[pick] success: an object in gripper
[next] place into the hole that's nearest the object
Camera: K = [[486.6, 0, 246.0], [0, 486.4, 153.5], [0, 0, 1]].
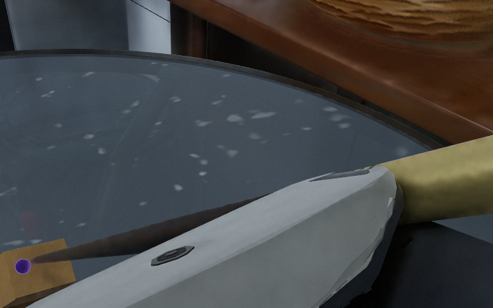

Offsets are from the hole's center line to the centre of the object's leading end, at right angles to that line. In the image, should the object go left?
Yes
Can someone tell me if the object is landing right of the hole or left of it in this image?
It's landing right of it.
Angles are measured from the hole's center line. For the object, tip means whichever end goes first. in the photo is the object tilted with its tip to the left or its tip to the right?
right
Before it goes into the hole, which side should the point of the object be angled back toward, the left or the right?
It should be angled back toward the left.
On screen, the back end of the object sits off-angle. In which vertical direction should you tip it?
Up
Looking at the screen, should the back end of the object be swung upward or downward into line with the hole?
upward
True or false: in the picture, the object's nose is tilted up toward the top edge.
True
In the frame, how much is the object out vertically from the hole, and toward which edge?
1.6 mm, toward the top edge
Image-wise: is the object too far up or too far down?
Too far up
